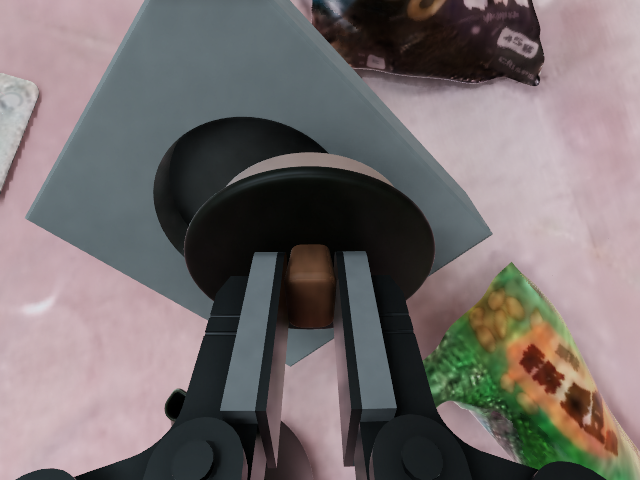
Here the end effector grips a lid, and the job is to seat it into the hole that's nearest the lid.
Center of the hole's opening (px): (255, 216)
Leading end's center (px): (310, 230)
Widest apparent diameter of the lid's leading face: 192 px
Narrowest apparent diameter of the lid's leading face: 134 px
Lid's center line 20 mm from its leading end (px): (310, 292)
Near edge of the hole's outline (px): (267, 119)
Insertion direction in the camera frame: [0.01, -0.59, 0.81]
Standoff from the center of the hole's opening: 20.2 mm
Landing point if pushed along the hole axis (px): (312, 194)

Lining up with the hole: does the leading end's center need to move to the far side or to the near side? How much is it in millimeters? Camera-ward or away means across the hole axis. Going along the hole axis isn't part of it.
Far side, 12.2 mm

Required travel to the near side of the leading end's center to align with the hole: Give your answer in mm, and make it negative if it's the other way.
-12.2

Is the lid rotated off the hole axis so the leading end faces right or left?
Left

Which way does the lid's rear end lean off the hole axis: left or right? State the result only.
Right

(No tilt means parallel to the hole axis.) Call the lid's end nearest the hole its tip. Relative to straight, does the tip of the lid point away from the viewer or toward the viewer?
toward

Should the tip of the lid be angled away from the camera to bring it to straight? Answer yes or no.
yes
